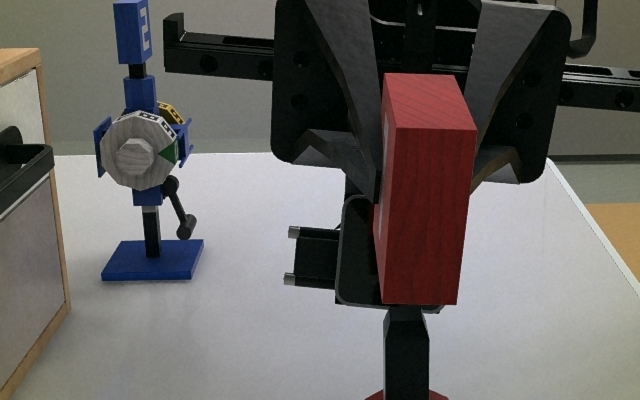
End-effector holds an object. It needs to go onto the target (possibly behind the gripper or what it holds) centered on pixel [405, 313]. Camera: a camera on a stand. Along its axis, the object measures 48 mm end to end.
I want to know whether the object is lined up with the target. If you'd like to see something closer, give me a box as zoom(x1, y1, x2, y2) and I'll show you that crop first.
zoom(280, 150, 490, 360)
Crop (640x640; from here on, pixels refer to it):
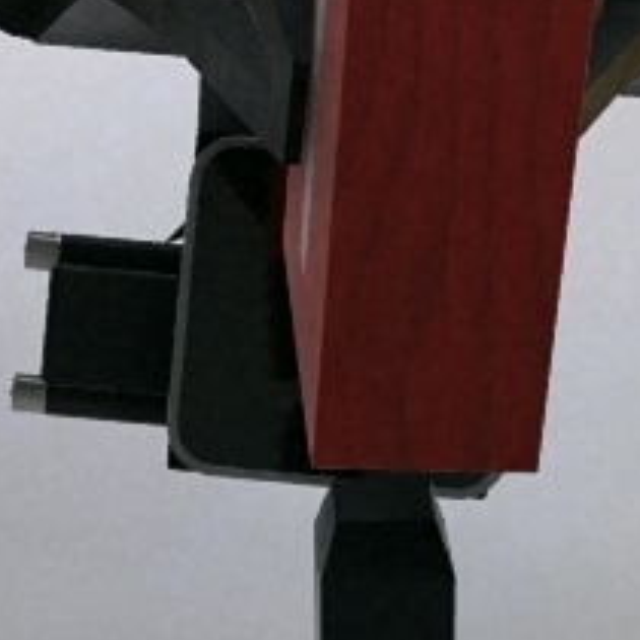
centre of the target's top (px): [381, 499]

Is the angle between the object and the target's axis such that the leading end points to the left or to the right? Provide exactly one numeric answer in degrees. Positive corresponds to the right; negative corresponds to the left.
-4

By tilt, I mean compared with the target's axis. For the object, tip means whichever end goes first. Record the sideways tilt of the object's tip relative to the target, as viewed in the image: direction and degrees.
Left, 4°
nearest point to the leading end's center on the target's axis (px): [382, 374]
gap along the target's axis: 12 mm

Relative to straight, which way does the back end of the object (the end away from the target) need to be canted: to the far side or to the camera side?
Far side

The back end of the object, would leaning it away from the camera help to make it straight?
Yes

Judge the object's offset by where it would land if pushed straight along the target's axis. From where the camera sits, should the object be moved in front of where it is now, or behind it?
in front
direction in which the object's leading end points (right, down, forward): [-0.04, 0.90, 0.44]
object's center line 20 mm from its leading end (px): [420, 151]
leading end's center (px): [401, 351]

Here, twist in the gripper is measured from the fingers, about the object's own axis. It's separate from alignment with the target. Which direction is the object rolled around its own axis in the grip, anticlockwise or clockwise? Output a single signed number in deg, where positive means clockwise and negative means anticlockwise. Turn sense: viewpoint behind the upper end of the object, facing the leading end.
-5
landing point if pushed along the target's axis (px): [401, 474]

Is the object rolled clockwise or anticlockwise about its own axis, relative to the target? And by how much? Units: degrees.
7° anticlockwise

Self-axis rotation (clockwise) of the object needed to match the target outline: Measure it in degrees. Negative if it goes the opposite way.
+7
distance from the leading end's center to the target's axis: 6 mm
